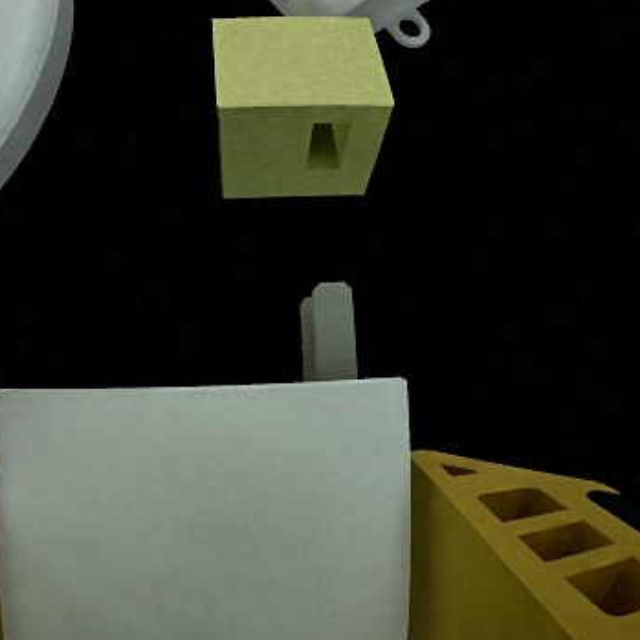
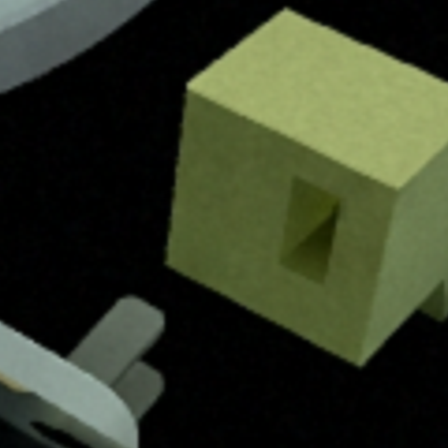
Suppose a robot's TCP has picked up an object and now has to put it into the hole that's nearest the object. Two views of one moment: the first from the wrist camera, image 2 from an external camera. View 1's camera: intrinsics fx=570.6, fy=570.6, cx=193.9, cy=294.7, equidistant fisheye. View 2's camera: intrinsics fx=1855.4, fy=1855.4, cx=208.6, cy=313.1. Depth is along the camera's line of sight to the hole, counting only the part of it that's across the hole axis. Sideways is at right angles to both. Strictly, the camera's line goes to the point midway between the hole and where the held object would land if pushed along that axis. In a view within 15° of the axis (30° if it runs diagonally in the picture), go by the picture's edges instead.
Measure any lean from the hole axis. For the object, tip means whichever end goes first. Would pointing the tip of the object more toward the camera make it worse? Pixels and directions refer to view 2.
Yes

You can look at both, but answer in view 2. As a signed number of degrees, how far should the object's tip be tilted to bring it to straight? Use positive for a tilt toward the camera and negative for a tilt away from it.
-10°

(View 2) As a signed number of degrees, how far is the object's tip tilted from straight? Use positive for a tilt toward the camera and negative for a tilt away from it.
+10°

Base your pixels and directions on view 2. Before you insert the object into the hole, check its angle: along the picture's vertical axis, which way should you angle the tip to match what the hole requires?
Down

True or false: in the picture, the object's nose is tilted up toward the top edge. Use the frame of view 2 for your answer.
True

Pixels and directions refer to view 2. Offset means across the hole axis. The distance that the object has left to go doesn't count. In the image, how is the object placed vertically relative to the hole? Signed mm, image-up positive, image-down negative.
+4 mm

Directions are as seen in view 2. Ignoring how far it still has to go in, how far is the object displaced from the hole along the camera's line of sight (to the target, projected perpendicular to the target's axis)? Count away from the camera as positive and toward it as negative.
+2 mm
